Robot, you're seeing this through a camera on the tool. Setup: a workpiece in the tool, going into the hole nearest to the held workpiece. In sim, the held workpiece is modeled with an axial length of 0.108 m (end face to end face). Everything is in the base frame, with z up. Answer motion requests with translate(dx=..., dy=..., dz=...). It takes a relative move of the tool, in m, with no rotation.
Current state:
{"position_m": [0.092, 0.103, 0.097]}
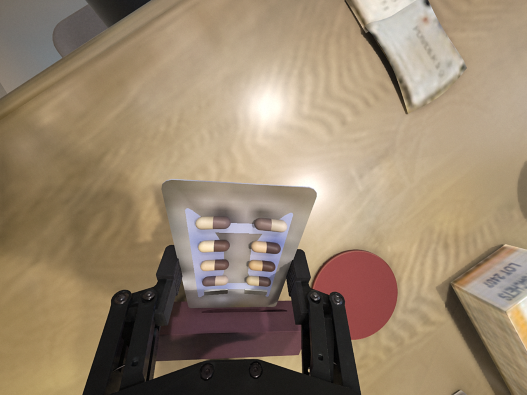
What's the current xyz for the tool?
[0.092, 0.103, 0.097]
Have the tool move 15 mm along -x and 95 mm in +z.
translate(dx=-0.015, dy=0.000, dz=0.095)
